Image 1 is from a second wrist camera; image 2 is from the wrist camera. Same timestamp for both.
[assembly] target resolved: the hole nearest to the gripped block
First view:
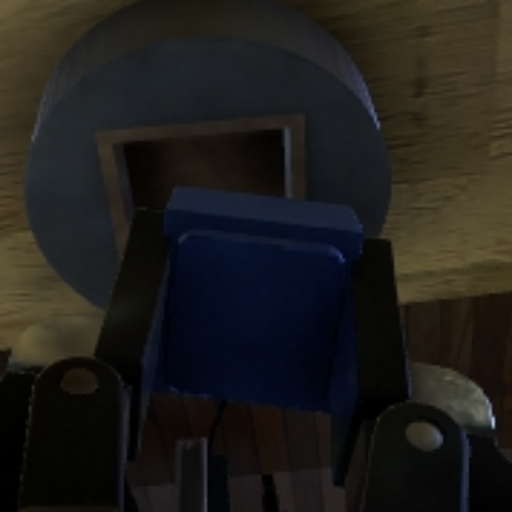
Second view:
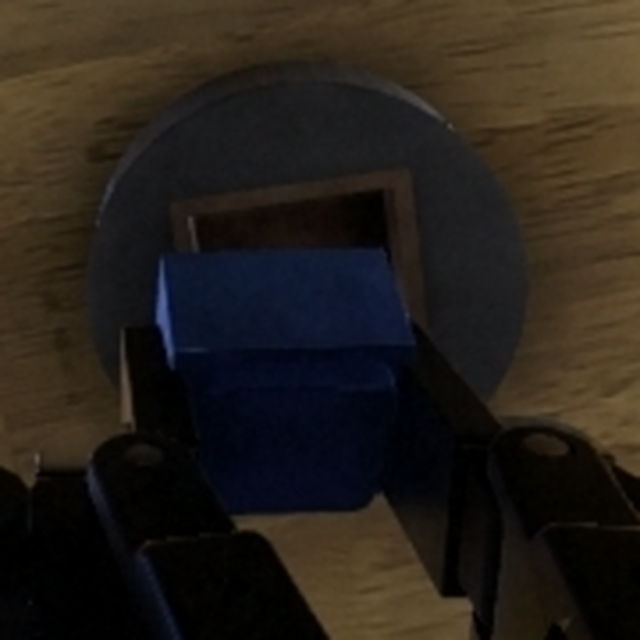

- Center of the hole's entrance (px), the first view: (207, 206)
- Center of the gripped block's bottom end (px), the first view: (252, 279)
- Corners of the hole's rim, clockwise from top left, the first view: (112, 143), (289, 127), (293, 263), (136, 276)
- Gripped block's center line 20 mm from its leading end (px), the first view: (251, 316)
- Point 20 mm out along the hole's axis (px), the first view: (210, 272)
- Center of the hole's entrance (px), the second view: (303, 296)
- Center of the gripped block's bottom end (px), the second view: (261, 328)
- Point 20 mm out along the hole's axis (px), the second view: (314, 344)
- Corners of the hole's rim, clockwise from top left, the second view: (188, 216), (393, 186), (415, 376), (218, 399)
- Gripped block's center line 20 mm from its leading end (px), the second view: (284, 433)
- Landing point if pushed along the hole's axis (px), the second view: (255, 284)
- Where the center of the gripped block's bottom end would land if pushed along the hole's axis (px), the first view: (246, 216)

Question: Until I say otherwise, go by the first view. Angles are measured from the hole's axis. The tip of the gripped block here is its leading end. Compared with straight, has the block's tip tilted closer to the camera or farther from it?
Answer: Farther from the camera.

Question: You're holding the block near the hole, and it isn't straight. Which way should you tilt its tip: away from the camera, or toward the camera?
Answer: toward

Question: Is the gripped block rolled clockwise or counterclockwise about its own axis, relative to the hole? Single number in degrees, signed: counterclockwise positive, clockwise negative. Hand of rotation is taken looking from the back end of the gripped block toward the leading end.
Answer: -10.8

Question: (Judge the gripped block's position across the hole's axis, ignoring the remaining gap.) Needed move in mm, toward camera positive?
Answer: 3 mm

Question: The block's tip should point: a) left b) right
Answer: a

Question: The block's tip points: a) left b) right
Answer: b

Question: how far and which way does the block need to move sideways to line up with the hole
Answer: 7 mm left

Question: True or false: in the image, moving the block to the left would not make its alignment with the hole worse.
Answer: True

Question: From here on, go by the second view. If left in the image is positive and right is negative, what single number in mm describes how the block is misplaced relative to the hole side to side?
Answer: +7 mm

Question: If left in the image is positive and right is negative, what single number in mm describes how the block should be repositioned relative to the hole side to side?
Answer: -7 mm

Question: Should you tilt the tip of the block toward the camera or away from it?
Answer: away

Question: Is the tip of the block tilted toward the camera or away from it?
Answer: toward
